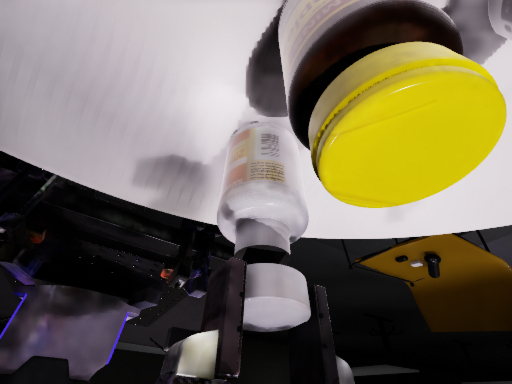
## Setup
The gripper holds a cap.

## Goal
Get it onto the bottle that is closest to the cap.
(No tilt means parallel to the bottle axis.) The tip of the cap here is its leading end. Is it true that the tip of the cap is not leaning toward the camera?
Yes
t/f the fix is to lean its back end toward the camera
false
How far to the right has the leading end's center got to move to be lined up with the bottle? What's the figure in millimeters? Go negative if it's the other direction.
-1
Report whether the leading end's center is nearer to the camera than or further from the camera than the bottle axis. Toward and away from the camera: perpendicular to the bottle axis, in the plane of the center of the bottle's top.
Nearer
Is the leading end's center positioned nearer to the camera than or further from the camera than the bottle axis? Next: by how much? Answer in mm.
7 mm nearer
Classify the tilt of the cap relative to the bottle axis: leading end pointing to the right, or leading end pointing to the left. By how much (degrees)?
1° left
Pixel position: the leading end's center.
[264, 284]
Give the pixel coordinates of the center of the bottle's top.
[262, 258]
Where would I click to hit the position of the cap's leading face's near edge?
[264, 262]
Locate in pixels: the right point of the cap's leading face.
[305, 284]
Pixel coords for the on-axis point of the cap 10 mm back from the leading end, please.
[264, 306]
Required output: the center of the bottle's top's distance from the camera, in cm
13.3 cm
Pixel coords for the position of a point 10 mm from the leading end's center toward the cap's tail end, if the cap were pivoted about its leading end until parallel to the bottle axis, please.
[264, 307]
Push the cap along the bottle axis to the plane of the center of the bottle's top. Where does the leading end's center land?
[264, 252]
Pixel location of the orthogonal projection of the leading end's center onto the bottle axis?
[262, 289]
